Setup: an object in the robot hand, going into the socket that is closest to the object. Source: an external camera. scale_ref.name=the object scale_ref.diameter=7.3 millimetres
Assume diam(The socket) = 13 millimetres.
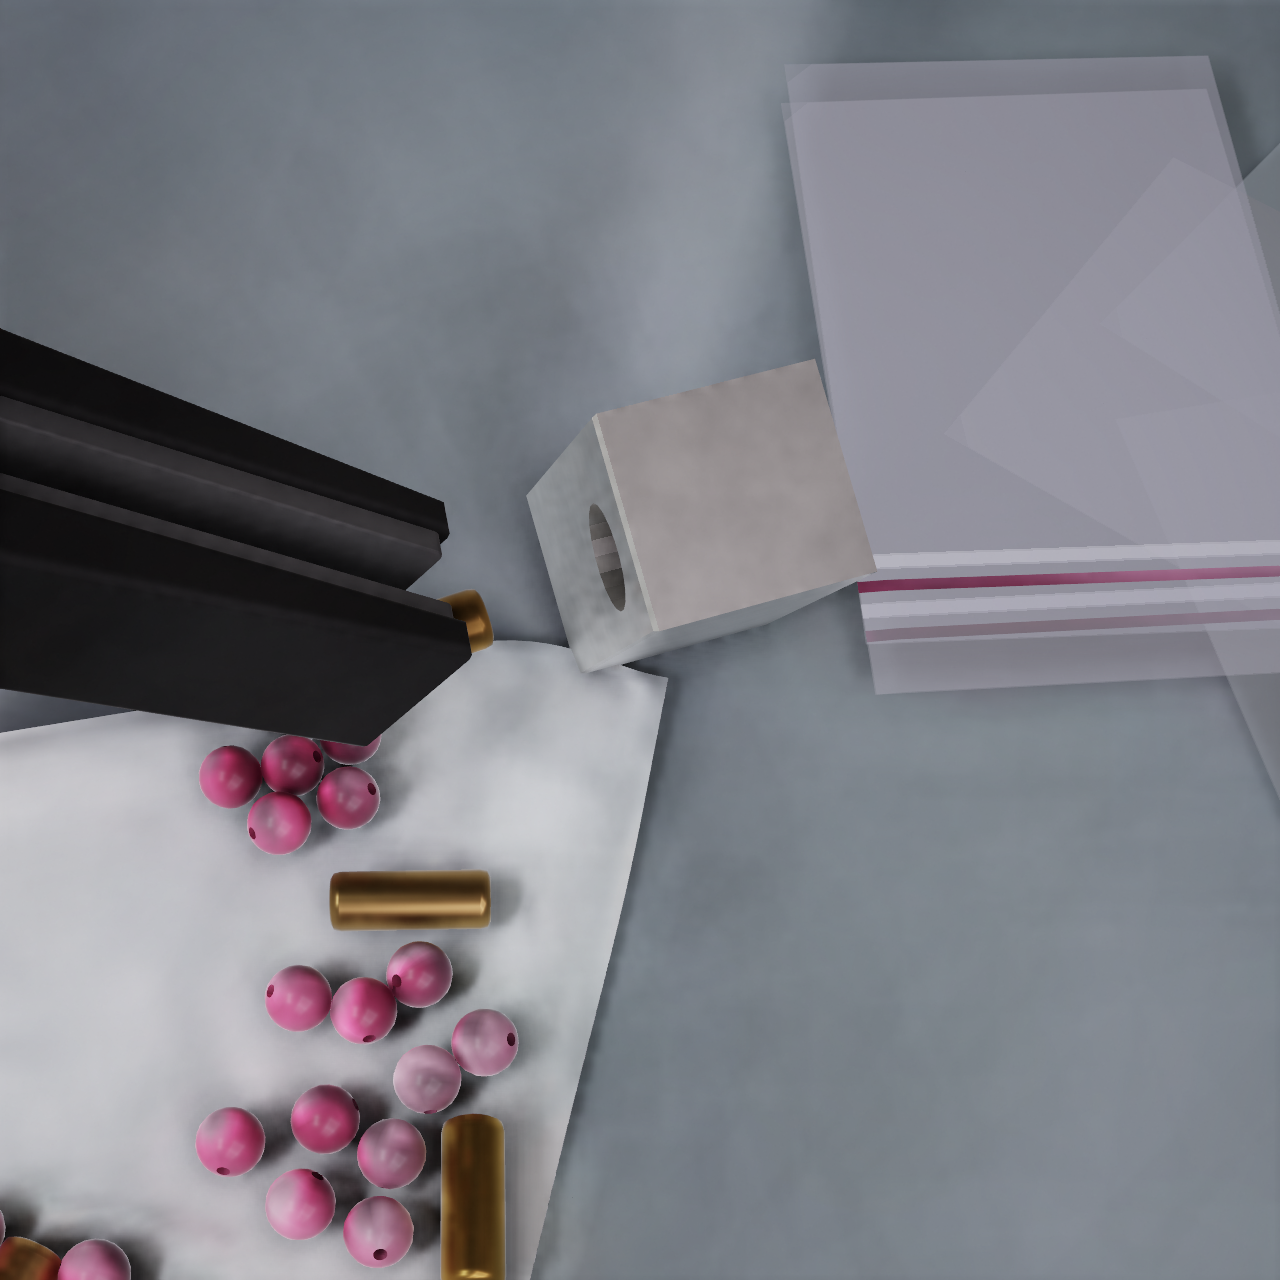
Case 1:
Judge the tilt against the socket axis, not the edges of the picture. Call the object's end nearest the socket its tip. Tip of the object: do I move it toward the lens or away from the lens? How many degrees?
Away from the lens, 3°
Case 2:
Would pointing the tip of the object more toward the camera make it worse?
Yes
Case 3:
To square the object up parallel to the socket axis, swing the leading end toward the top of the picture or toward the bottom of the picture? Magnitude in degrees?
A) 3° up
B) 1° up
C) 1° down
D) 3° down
D
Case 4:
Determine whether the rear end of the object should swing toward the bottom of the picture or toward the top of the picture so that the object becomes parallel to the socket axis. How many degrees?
3° up
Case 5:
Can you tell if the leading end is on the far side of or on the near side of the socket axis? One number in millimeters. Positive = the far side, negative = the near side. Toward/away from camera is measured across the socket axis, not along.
0.4
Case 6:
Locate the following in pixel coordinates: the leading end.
x=486, y=615
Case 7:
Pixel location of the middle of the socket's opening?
x=607, y=557
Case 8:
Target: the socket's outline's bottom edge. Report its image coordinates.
x=621, y=611
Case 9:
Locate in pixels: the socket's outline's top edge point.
x=592, y=503
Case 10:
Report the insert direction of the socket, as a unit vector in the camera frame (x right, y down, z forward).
[0.94, -0.26, 0.21]
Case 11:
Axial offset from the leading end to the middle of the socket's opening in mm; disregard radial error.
15.6 mm
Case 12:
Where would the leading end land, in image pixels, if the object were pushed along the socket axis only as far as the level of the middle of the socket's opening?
x=612, y=581
